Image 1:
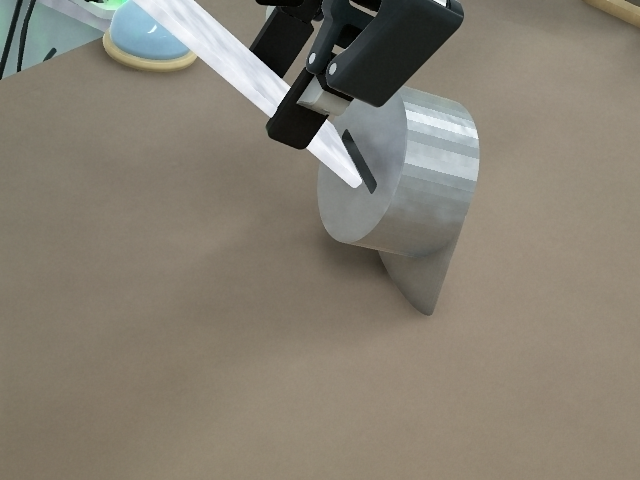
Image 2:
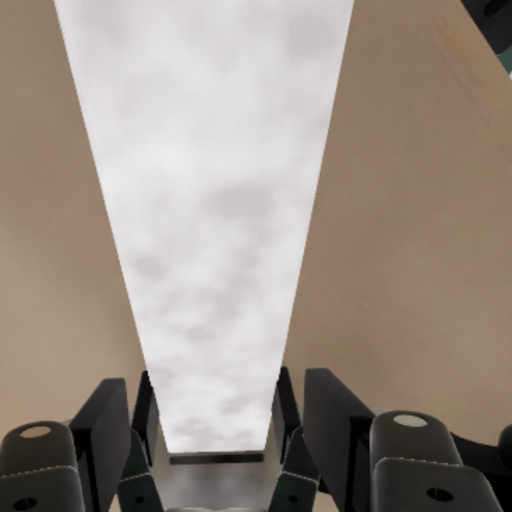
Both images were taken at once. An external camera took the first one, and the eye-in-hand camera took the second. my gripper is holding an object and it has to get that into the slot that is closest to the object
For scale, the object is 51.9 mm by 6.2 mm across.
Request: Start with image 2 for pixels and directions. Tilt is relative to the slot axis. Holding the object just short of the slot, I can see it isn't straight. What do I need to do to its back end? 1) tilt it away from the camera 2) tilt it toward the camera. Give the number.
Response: 1

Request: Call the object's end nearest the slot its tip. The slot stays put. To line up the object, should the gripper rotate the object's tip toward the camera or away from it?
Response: Rotate the tip 24° toward the camera.

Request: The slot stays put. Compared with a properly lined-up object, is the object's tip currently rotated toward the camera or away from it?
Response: The tip is rotated 24° away from the camera.
